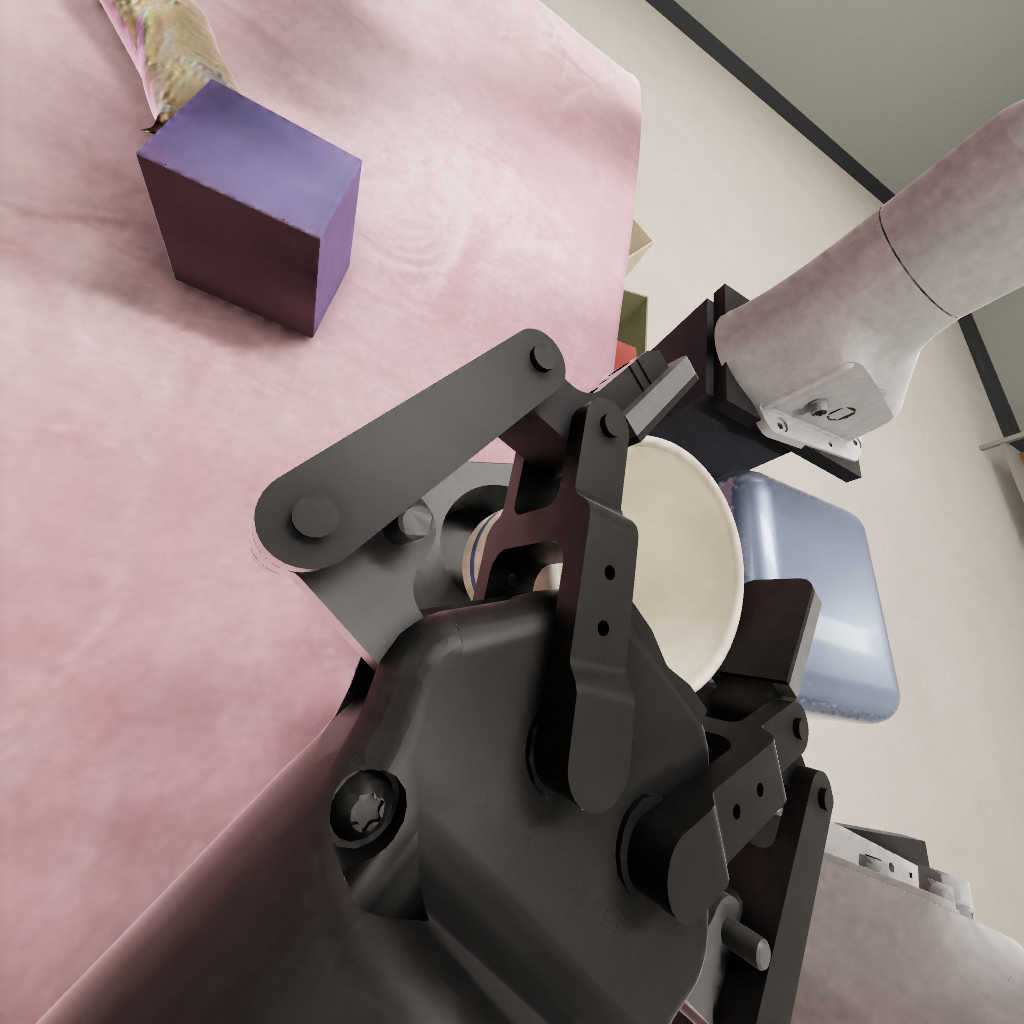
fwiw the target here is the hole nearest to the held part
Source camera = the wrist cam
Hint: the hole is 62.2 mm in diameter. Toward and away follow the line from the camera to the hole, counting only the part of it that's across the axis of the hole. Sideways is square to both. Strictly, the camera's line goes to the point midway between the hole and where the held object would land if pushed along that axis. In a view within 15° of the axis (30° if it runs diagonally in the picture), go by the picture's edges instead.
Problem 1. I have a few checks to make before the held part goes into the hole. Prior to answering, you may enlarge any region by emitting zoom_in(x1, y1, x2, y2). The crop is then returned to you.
zoom_in(420, 400, 820, 800)
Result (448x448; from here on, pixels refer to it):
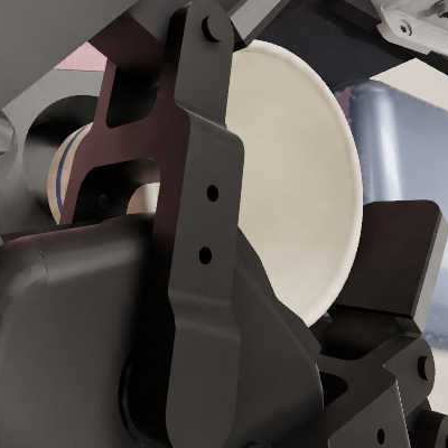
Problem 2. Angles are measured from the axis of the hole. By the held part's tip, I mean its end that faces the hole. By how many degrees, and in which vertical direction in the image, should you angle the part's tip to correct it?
11° down
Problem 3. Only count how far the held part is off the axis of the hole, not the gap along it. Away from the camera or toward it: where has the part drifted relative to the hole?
Toward it
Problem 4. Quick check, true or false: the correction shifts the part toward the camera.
False
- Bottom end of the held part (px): [106, 186]
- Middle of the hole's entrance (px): [93, 162]
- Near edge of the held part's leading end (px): [52, 216]
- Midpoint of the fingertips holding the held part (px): [344, 98]
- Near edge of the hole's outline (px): [31, 194]
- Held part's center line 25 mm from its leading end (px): [140, 185]
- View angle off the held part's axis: 29°
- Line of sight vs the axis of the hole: 27°
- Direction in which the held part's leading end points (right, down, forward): [-0.47, 0.12, 0.87]
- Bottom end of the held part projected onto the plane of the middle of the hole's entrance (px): [96, 191]
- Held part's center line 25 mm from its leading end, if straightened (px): [135, 172]
